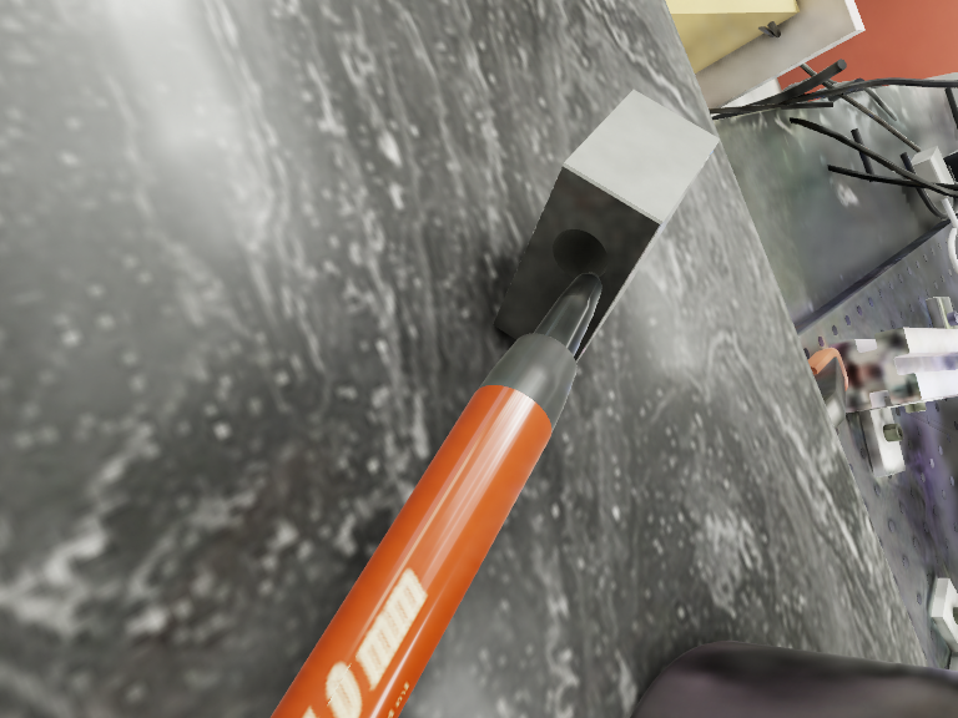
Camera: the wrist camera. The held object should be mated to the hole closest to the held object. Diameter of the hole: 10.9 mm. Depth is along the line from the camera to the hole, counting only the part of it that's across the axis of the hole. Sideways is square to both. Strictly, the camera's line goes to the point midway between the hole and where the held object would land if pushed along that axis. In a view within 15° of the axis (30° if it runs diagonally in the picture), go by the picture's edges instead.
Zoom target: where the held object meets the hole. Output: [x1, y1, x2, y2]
[500, 230, 670, 400]
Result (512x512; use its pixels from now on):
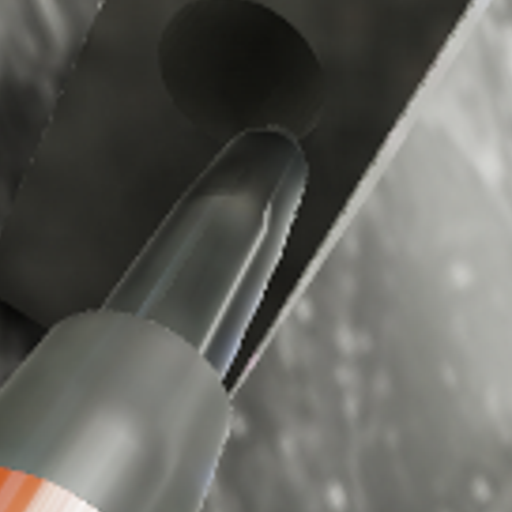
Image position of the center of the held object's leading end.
(281, 138)
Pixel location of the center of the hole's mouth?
(240, 75)
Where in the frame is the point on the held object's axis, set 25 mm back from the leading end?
(121, 412)
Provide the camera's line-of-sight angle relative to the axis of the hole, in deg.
41 degrees
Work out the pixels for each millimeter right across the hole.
16.6
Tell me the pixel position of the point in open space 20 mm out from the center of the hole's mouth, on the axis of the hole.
(91, 265)
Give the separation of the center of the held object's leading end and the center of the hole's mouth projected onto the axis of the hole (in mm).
0.1 mm
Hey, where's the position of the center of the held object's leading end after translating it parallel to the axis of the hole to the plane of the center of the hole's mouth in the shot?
(281, 138)
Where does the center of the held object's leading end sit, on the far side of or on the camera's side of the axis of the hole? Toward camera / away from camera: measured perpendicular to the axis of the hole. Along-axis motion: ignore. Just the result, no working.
Far side
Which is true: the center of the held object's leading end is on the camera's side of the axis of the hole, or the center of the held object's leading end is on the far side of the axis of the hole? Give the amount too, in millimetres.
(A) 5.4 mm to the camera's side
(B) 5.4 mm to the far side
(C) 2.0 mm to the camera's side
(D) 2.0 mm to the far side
D
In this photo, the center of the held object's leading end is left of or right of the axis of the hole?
Right
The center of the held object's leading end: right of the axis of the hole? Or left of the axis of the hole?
Right
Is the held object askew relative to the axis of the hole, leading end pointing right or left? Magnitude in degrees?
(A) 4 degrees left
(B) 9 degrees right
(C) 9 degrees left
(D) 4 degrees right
A
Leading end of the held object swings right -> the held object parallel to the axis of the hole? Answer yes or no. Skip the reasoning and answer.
Yes
